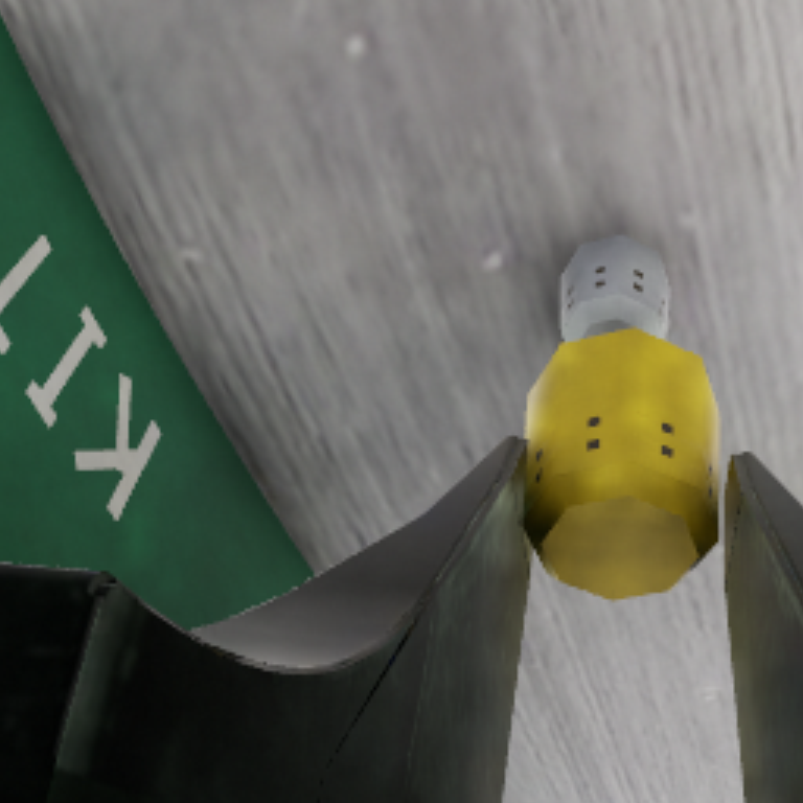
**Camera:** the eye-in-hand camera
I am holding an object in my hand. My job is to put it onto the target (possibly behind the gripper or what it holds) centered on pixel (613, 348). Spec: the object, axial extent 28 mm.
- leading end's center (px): [624, 402]
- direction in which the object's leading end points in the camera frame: [-0.03, -0.63, 0.77]
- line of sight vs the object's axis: 41 degrees
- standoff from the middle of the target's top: 20 mm
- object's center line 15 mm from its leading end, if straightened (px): [622, 470]
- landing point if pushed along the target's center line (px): [625, 326]

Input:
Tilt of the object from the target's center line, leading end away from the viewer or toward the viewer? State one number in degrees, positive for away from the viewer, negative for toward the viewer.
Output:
-4

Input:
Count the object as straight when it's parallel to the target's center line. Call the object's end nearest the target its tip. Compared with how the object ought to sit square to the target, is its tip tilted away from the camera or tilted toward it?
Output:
Toward it

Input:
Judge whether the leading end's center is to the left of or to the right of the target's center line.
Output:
right

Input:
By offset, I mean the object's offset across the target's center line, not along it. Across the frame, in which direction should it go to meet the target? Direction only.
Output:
left

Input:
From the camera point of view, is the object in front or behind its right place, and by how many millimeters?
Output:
In front, 4 mm

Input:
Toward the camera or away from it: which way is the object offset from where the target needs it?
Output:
Toward

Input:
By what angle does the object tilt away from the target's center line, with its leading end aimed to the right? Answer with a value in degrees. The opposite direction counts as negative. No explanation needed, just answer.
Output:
0
